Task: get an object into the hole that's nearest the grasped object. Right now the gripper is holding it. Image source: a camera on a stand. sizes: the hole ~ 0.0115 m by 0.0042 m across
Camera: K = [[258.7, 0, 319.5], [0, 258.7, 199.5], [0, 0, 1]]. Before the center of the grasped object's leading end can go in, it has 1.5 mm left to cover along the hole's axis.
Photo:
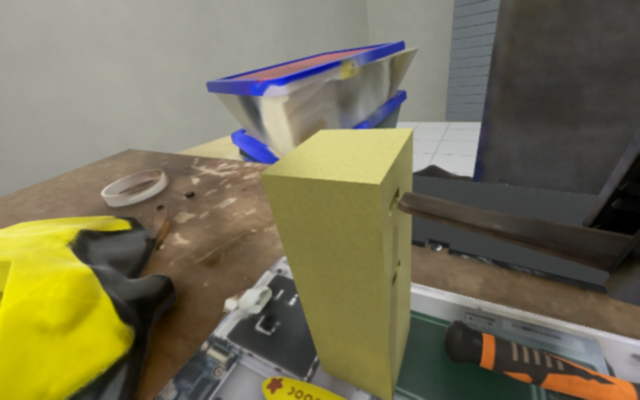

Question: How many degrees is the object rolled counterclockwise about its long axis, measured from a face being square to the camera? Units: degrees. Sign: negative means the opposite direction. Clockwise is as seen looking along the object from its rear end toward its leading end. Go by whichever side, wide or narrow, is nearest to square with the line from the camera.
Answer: +28
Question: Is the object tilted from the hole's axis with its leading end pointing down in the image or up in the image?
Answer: up
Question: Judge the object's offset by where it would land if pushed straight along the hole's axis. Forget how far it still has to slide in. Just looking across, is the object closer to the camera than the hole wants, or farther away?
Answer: farther away
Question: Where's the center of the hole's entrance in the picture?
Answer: (394, 201)
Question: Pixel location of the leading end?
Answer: (401, 199)
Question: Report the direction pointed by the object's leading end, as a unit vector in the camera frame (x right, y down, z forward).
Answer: [-0.86, -0.24, 0.44]
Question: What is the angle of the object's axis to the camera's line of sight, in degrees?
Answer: 80
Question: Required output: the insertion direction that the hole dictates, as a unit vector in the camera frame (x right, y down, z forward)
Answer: [-0.87, -0.11, 0.48]
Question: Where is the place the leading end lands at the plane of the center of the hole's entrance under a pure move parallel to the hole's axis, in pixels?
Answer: (396, 199)
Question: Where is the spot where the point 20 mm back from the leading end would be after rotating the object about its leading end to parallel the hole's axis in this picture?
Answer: (477, 208)
